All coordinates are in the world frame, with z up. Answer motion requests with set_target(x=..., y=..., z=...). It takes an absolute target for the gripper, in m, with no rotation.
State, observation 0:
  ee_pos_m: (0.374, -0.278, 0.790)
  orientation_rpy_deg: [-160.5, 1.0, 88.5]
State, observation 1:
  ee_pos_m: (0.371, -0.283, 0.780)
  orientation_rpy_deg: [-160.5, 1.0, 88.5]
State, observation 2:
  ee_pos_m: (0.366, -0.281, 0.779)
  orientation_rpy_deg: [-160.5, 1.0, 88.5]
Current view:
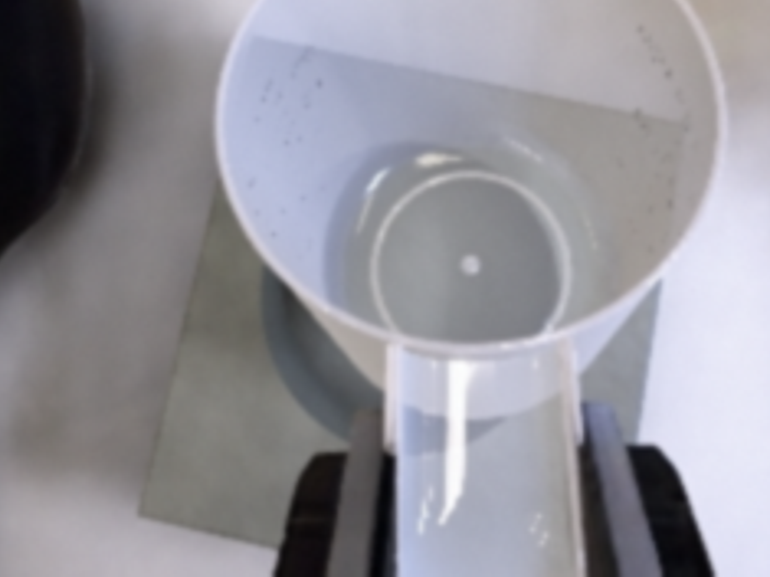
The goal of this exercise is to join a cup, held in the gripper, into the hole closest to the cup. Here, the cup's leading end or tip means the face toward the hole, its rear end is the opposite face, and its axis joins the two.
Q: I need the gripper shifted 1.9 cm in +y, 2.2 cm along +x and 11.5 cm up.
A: set_target(x=0.388, y=-0.262, z=0.894)

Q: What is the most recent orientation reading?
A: [-160.5, 1.0, 88.5]
